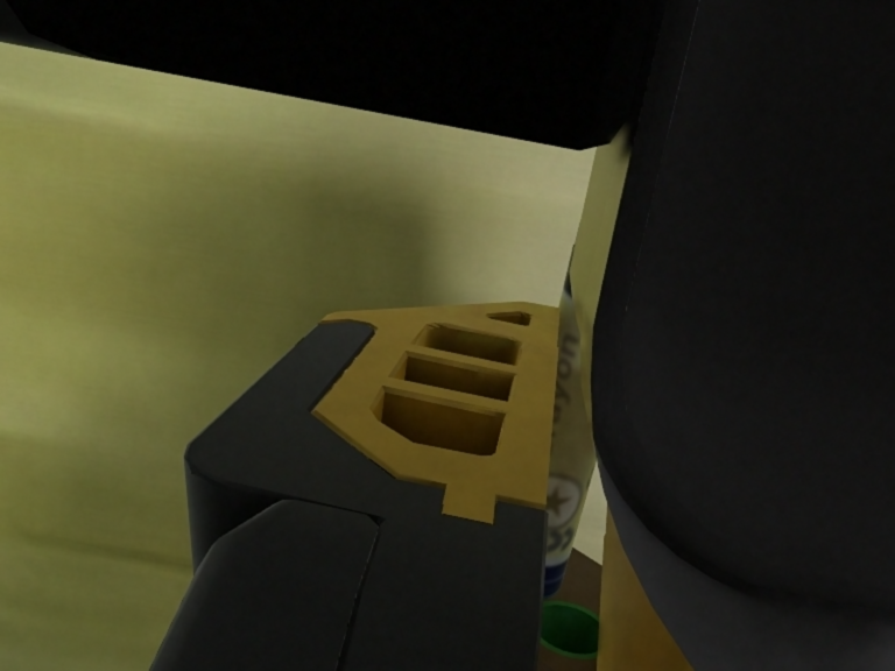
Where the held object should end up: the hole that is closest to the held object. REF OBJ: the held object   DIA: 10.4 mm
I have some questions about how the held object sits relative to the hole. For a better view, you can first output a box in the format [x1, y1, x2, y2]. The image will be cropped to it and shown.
[340, 321, 690, 671]
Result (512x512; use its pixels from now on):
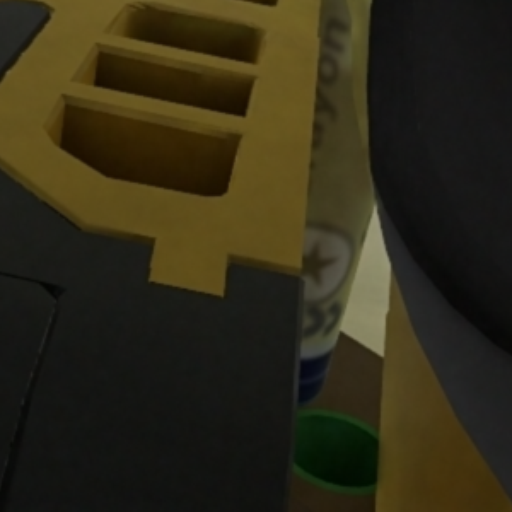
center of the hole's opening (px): (335, 449)
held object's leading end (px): (274, 380)
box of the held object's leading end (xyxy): [228, 348, 320, 414]
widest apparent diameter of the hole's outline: 114 px
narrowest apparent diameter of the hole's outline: 64 px
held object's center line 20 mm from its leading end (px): (313, 229)
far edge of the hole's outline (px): (342, 419)
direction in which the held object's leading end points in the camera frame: [-0.16, 0.88, 0.44]
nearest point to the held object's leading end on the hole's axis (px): (344, 418)
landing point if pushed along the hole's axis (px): (266, 410)
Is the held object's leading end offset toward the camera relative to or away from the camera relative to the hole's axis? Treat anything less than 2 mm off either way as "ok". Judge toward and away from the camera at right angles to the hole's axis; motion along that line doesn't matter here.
away
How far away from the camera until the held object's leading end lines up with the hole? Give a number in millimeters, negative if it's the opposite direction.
-3.1
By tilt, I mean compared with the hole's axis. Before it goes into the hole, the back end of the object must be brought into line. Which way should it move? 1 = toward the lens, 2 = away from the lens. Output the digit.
2
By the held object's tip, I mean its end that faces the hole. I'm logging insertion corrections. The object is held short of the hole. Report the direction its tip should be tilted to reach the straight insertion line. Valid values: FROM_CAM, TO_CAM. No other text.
TO_CAM
